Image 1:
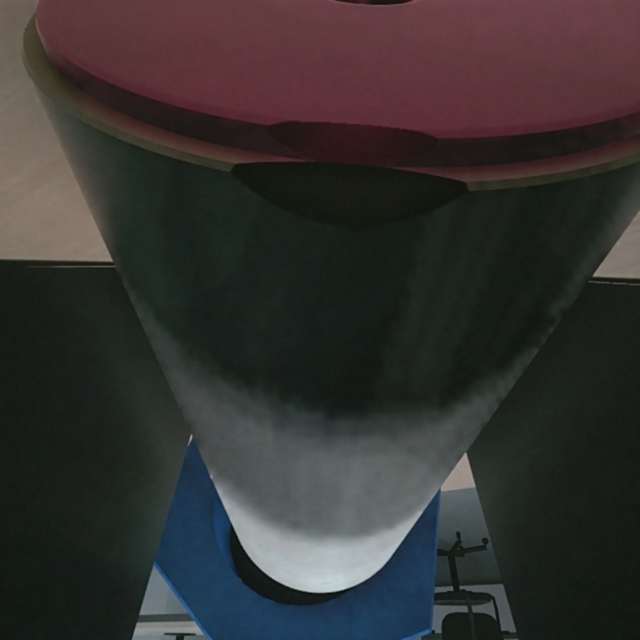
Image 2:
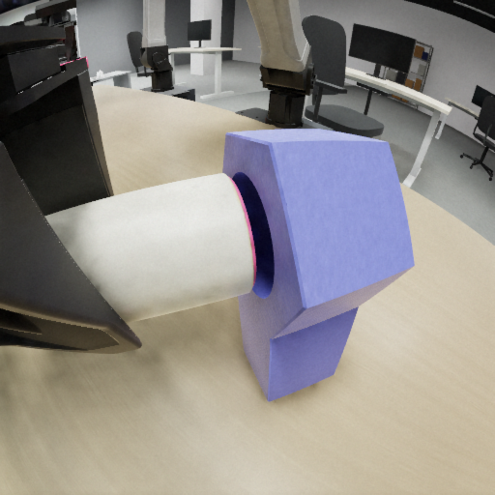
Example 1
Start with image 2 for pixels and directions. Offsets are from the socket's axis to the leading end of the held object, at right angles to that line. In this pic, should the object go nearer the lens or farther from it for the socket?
Nearer

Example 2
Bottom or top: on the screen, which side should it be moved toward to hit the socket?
bottom

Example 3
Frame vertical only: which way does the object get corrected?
Toward the bottom
